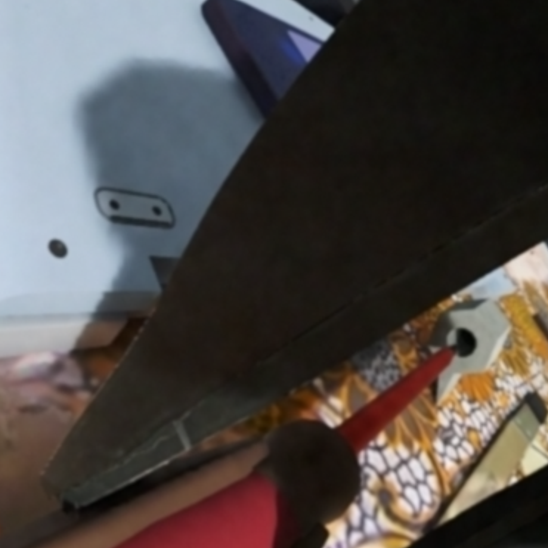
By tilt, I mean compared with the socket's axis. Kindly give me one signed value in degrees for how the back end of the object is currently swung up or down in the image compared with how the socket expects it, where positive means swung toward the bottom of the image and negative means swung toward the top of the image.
-3°
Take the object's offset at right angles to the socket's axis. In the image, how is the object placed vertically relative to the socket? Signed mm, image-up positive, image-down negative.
-1.1 mm
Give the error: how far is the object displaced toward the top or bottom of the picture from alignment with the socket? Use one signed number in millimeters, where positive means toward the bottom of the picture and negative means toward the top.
+1.1 mm
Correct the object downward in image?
No
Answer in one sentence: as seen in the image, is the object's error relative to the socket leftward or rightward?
Its error is leftward.
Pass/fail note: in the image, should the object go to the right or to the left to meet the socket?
To the right
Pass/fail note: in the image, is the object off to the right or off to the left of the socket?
Off to the left
